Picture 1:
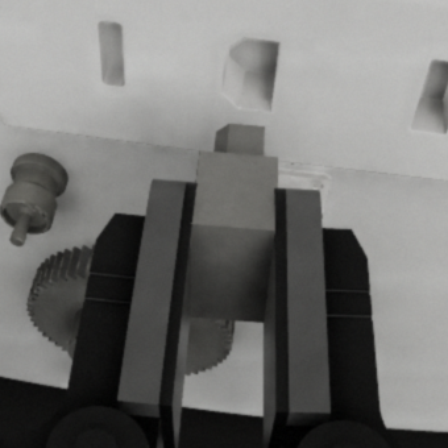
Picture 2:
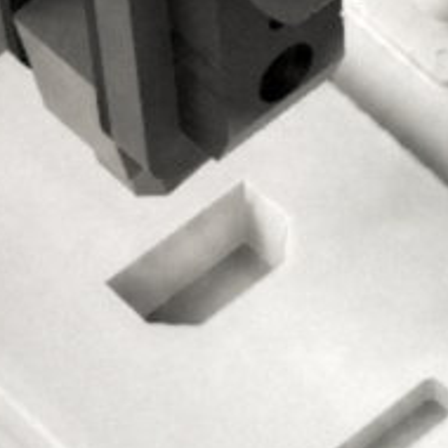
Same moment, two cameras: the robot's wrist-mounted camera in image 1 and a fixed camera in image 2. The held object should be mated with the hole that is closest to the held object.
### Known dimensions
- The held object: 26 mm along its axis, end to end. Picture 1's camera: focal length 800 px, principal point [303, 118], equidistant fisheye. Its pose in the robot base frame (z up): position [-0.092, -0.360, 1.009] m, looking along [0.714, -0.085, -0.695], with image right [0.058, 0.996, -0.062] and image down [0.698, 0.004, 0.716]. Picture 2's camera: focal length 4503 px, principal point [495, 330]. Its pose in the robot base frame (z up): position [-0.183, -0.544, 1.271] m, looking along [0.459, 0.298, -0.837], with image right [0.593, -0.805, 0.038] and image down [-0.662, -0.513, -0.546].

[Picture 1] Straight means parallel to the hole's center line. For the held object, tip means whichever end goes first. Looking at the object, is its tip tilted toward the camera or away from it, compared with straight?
away

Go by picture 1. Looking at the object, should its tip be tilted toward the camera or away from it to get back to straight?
toward

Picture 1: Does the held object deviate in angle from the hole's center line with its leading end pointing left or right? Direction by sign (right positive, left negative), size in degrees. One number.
-3.0

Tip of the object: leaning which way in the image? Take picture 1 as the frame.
Left

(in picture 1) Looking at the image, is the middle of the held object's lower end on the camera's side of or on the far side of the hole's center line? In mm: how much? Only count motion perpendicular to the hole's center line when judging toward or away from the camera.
Camera's side, 1.8 mm

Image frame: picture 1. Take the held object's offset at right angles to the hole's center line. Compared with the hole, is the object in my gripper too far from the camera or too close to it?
It's too close to the camera.
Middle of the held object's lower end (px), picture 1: [237, 162]
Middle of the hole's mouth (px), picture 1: [249, 76]
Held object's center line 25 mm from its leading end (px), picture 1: [229, 272]
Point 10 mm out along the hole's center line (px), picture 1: [243, 112]
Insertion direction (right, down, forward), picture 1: [0.06, -0.72, 0.70]
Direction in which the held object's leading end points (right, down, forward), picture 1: [-0.02, -0.61, 0.79]
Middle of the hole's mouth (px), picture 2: [208, 260]
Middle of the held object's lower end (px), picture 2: [188, 130]
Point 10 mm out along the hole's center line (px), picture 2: [206, 203]
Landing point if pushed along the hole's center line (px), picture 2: [192, 267]
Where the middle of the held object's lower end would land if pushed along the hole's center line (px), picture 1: [252, 69]
